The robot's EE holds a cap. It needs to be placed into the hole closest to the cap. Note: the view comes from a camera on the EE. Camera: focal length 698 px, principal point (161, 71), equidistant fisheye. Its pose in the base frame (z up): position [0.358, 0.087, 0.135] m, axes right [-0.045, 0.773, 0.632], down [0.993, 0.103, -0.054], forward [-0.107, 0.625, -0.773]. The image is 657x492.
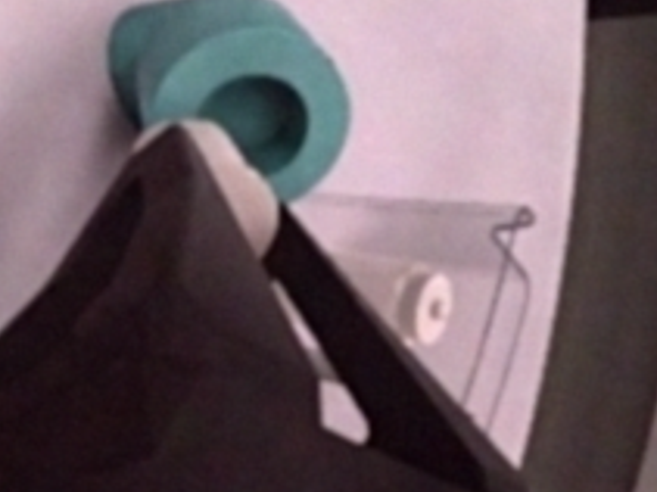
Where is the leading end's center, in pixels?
(182, 168)
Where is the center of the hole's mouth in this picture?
(251, 129)
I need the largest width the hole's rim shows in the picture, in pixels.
120 px
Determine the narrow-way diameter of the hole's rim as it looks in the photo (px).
104 px
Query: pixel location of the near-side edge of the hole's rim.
(235, 77)
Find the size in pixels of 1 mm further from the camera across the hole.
3.9
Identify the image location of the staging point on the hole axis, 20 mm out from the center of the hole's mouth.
(272, 174)
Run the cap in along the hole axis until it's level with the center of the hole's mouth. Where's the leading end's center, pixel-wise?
(180, 160)
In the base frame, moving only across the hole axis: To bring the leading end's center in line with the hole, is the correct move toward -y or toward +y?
+y
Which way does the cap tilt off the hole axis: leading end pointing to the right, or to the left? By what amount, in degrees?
Left, 5.4°
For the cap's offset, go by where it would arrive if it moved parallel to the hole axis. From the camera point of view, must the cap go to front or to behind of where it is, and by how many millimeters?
To front, 1.6 mm
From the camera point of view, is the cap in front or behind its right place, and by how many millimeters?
Behind, 1.6 mm
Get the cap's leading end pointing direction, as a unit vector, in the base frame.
[-0.39, 0.43, -0.81]
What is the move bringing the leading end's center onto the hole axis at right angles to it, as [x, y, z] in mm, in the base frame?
[-7.5, 10.7, 11.4]
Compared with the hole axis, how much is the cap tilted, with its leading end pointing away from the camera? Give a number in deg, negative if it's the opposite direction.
3.0
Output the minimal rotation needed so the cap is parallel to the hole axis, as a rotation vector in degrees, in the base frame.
[3, 5, 1]
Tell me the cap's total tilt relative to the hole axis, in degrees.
6.1°
